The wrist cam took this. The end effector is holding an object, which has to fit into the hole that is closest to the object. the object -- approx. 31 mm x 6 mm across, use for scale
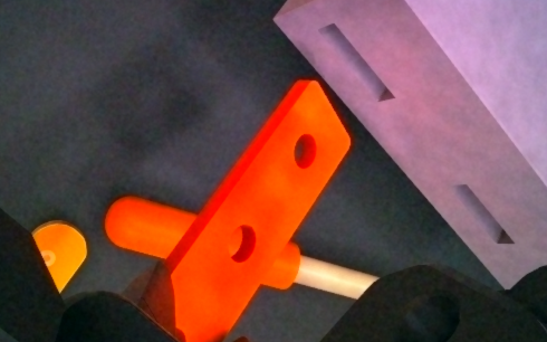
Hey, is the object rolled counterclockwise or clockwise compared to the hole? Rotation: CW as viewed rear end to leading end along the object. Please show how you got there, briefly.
Across its leading end, its midline runs from (309, 76) to (345, 140)
Matched to the hole, that would run from (300, 77) to (354, 140)
So it's rolled about 17° clockwise
Answer: Clockwise
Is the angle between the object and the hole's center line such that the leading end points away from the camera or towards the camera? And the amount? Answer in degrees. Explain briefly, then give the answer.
Leading end at (327, 110)
50 mm back along its center line: (244, 229)
If it were straight, that would be at (248, 230)
The difference has a component of 1.2 px away from the camera
At about 1.18 px/mm, that's 1.2 / 1.18 = 1.0 mm
Its rear end leans asin(1.0 / 50) = 1° that way, so its leading end points towards the camera
Answer: 1° towards
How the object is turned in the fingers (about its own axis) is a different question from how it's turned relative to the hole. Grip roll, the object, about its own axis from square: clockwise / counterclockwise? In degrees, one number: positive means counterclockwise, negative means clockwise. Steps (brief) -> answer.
Across its leading end, its midline runs from (309, 76) to (345, 140)
Square in the fingers, that would run from (299, 78) to (355, 140)
So it's rolled about 18° clockwise
Answer: -18
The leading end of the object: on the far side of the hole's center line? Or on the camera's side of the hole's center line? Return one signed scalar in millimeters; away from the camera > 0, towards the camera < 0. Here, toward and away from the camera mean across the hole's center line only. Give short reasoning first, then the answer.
Leading end at (327, 110), hole at (356, 64)
Gap along the axis ≈ 13.9 mm
Pushed straight in, it lands at (347, 80)
Its miss has a component of 18.9 px away from the camera
Scale that way ≈ 1.86 px/mm
Offset = 18.9 / 1.86 = 10.2 mm
Answer: +10.2
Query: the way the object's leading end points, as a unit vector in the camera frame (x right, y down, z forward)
[0.56, -0.73, 0.39]
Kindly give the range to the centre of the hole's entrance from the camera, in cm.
21.7 cm
